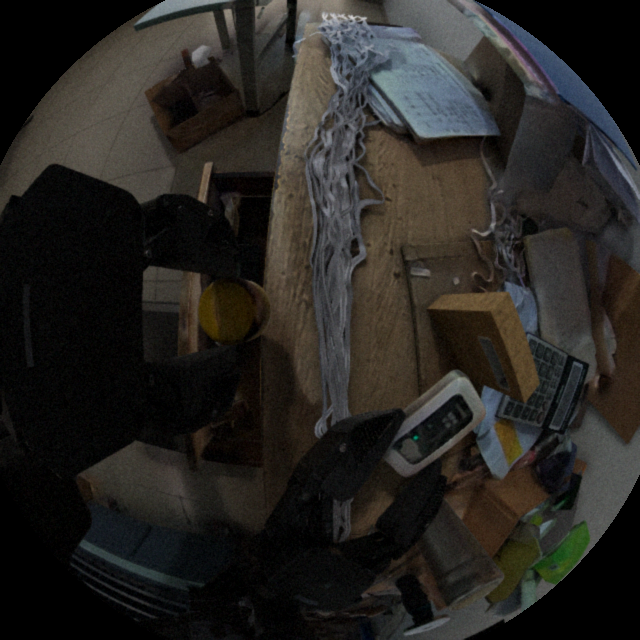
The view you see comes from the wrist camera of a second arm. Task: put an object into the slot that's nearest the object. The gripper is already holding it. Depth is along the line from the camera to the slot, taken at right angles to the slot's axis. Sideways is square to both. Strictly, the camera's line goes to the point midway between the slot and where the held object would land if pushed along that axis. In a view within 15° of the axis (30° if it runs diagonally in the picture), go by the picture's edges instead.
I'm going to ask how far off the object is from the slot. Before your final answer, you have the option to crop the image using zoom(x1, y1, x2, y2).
zoom(380, 290, 600, 510)
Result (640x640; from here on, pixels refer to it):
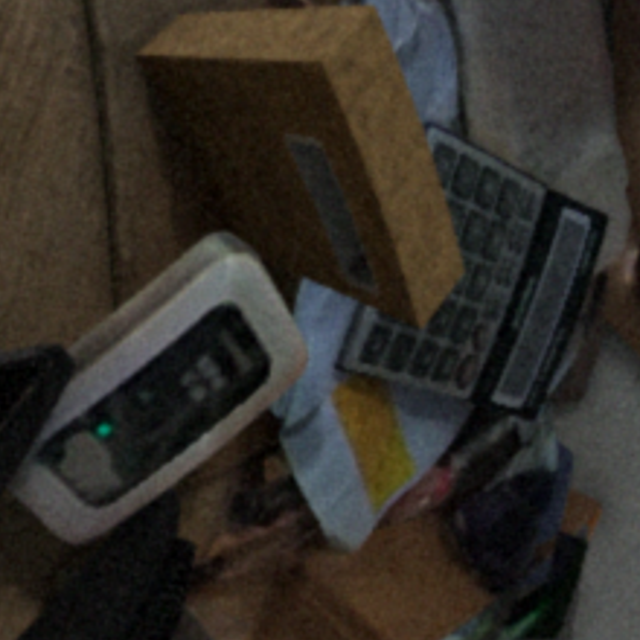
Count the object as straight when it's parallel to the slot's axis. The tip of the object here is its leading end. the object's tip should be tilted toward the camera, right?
no
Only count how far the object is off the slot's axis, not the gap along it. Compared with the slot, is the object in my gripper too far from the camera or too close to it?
It's too close to the camera.
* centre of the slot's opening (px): (336, 218)
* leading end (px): (274, 293)
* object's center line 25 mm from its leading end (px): (213, 348)
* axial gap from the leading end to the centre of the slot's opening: 34.6 mm
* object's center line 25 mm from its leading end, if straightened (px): (217, 350)
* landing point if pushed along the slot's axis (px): (344, 217)
